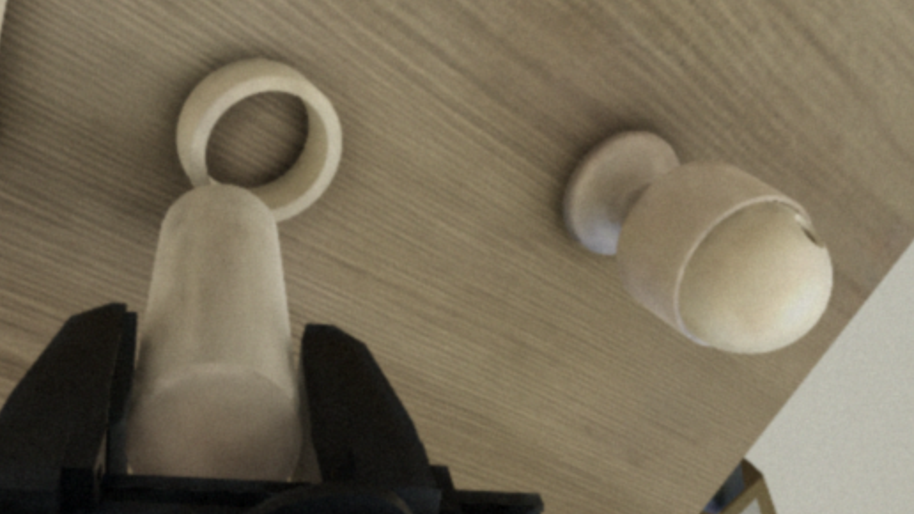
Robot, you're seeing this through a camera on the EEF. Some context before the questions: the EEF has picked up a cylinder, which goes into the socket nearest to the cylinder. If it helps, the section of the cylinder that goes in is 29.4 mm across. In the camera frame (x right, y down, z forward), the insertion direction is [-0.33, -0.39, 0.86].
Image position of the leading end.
(219, 237)

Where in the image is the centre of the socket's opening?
(267, 152)

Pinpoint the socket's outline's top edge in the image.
(266, 91)

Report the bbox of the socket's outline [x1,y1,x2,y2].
[205, 91, 328, 210]

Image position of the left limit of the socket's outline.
(205, 160)

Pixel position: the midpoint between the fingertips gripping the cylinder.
(216, 364)

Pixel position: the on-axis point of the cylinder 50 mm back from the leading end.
(217, 330)

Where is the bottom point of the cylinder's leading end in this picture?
(221, 290)

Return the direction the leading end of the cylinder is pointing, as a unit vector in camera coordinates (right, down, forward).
[-0.08, -0.33, 0.94]

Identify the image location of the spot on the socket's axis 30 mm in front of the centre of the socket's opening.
(306, 199)

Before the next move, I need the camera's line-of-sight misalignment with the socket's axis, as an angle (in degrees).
27°

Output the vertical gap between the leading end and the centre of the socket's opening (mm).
8 mm

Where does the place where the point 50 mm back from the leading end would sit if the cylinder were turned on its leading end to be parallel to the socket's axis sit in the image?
(279, 342)

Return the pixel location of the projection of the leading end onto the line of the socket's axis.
(277, 164)

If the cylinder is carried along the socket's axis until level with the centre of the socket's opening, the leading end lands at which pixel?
(211, 223)

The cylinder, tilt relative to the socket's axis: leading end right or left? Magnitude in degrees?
Right, 15°

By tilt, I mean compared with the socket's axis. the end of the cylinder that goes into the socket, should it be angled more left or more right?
left

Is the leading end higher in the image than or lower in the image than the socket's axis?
Lower

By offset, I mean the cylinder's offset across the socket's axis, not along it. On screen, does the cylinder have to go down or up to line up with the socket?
Up

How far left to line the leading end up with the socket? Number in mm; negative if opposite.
-16

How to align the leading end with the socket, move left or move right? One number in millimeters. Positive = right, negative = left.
16

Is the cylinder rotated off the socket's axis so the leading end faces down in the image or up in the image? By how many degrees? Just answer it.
Down, 5°

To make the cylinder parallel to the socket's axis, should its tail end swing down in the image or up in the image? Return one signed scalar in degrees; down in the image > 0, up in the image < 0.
5
